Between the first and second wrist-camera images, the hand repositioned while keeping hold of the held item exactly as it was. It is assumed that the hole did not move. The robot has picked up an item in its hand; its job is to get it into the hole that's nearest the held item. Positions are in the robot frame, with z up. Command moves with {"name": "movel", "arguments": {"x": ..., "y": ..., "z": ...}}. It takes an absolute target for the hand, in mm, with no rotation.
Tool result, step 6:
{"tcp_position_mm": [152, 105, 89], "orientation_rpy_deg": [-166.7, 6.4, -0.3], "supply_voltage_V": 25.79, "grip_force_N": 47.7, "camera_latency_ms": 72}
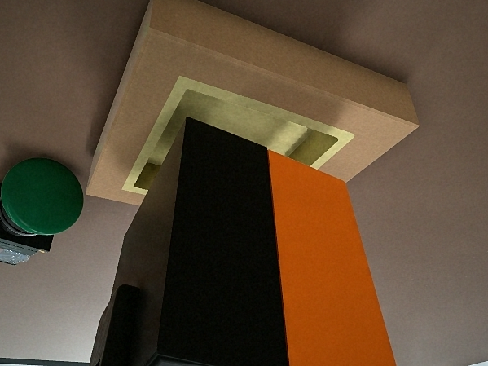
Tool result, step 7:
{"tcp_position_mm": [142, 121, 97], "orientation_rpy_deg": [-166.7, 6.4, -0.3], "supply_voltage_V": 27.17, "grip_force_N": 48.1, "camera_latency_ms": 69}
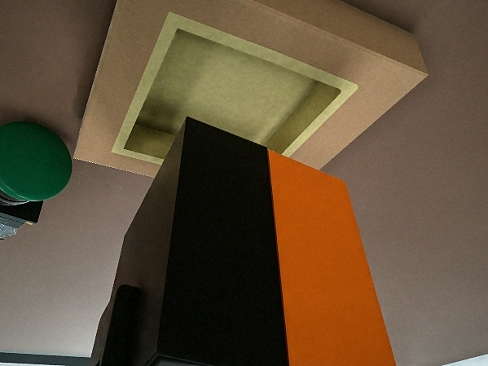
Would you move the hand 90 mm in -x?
{"name": "movel", "arguments": {"x": 52, "y": 121, "z": 97}}
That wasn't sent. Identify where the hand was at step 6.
[152, 105, 89]
